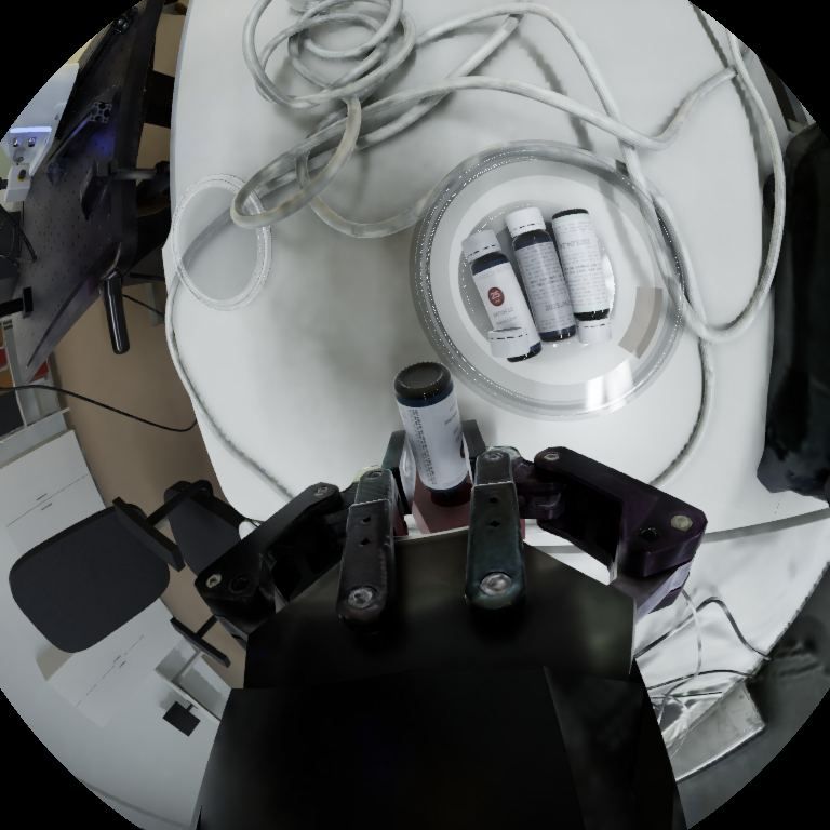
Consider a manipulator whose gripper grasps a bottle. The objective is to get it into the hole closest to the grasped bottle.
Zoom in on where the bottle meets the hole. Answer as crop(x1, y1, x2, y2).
crop(350, 320, 600, 570)
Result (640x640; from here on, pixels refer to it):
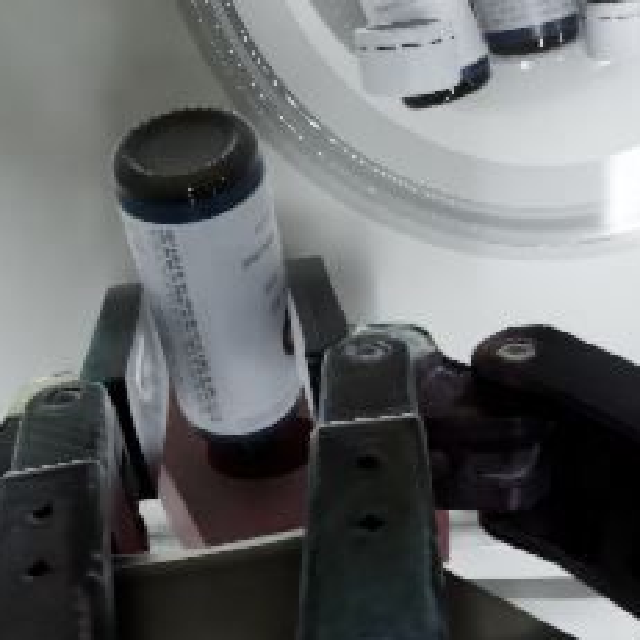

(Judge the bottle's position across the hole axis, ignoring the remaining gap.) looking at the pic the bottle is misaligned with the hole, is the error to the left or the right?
to the left

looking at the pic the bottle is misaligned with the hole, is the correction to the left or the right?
to the right

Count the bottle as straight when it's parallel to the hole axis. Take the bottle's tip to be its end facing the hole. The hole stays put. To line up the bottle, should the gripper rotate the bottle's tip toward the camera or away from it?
Rotate the tip 20° toward the camera.
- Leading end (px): x=249, y=429
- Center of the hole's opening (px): x=264, y=445
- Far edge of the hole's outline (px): x=259, y=416
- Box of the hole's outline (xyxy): [206, 414, 323, 479]
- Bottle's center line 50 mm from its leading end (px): x=205, y=242
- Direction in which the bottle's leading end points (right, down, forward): [0.21, 0.76, 0.61]
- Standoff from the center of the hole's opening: 4.7 mm
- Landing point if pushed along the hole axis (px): x=252, y=448
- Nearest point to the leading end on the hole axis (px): x=261, y=426
